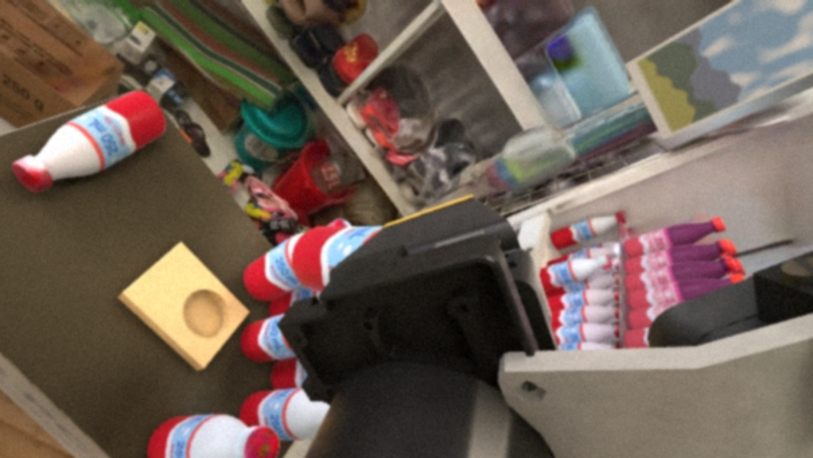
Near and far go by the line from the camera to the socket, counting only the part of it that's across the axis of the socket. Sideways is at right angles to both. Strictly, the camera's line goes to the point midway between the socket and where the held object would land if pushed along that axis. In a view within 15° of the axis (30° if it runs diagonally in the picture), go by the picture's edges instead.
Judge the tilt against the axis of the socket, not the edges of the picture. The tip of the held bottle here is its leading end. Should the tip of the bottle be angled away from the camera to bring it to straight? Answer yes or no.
no

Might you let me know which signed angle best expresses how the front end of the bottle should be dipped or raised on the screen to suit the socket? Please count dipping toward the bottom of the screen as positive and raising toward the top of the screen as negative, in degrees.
+17°

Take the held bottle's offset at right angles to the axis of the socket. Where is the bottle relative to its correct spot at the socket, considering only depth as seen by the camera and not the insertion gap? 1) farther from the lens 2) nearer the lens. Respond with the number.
1

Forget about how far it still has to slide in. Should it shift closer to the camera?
Yes
